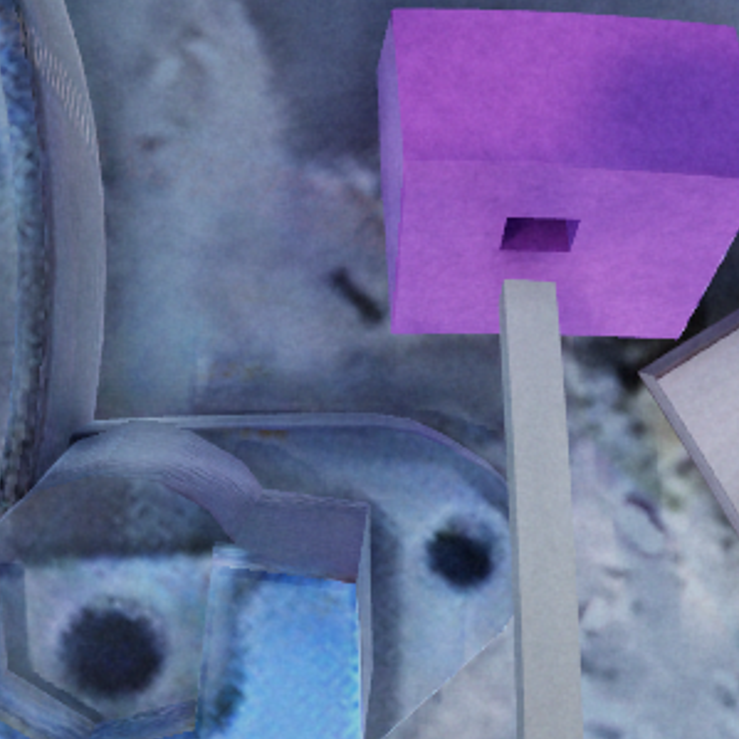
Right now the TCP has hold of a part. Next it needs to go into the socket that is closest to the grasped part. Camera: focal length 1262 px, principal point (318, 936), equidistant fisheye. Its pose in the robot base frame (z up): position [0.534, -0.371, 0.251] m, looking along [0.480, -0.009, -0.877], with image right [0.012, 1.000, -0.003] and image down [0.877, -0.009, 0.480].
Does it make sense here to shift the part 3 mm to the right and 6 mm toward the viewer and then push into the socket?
Not yet. Swing the part's rear end 7° away from the viewer, pivoting on its leading end. Then make that move, and slide it straight in.
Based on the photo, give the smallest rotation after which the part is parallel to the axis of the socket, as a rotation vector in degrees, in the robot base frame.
[-1, 6, 2]
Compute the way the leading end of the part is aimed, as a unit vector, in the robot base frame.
[-0.82, 0.02, -0.57]
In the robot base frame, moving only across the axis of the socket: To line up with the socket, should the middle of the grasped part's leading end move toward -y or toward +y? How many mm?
2 mm +y
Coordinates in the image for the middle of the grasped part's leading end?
(526, 293)
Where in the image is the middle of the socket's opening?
(539, 234)
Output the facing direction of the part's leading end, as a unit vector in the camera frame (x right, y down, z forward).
[0.01, -0.99, 0.11]
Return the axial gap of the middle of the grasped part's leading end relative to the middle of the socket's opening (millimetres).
7
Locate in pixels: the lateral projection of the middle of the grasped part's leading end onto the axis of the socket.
(543, 272)
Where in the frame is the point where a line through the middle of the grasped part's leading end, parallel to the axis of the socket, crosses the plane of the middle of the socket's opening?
(522, 256)
